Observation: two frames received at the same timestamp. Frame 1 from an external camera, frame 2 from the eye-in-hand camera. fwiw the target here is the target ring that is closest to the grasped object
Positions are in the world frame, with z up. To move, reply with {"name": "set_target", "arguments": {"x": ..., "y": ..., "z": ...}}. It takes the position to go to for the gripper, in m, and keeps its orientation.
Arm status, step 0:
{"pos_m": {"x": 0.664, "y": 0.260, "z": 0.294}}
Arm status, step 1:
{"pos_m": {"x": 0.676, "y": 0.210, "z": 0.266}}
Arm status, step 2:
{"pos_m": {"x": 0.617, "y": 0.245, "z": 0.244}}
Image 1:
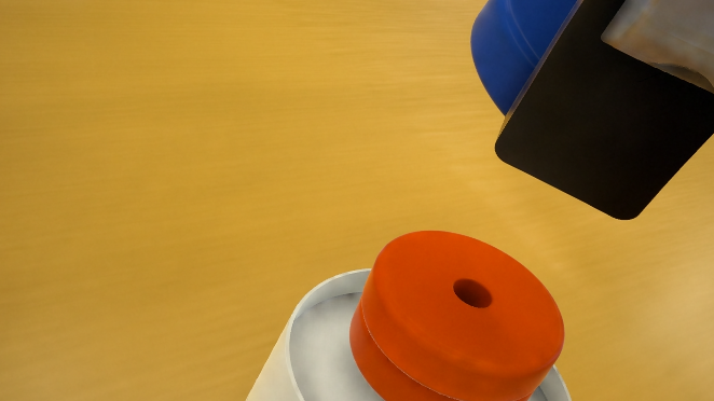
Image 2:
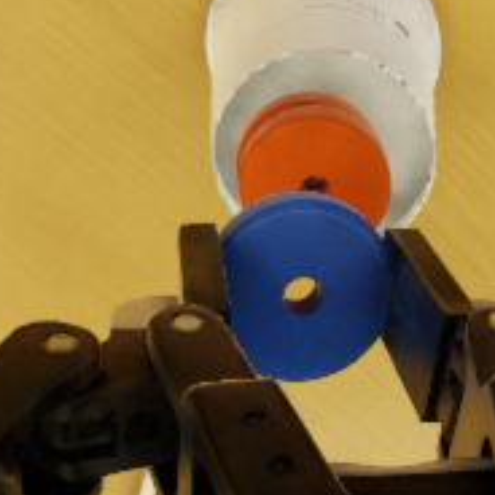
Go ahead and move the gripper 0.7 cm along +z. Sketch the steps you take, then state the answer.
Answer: Now at {"x": 0.617, "y": 0.245, "z": 0.244}
Move by {"x": 0.000, "y": 0.000, "z": 0.007}
x: 0.617 + 0.000 = 0.617
y: 0.245 + 0.000 = 0.245
z: 0.244 + 0.007 = 0.251
=> {"name": "set_target", "arguments": {"x": 0.617, "y": 0.245, "z": 0.251}}

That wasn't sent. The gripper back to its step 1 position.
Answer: {"name": "set_target", "arguments": {"x": 0.676, "y": 0.210, "z": 0.266}}

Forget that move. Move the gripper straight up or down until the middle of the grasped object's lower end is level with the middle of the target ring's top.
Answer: {"name": "set_target", "arguments": {"x": 0.617, "y": 0.245, "z": 0.204}}
